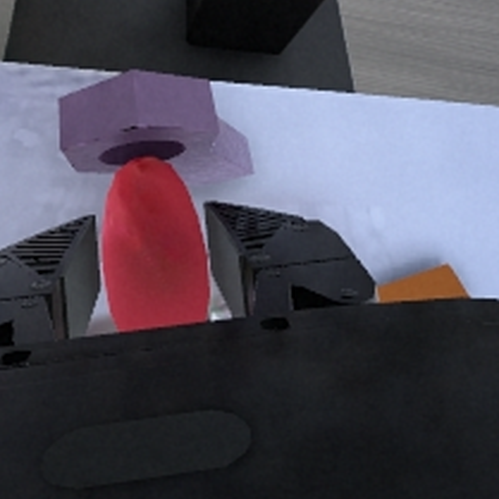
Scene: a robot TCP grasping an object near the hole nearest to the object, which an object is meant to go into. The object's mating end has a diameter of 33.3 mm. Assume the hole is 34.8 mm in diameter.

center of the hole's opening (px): (142, 154)
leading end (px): (142, 159)
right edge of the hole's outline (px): (186, 148)
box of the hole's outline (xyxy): [98, 139, 186, 166]
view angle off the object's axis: 75°
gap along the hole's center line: 0.6 mm
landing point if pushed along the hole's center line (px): (142, 158)
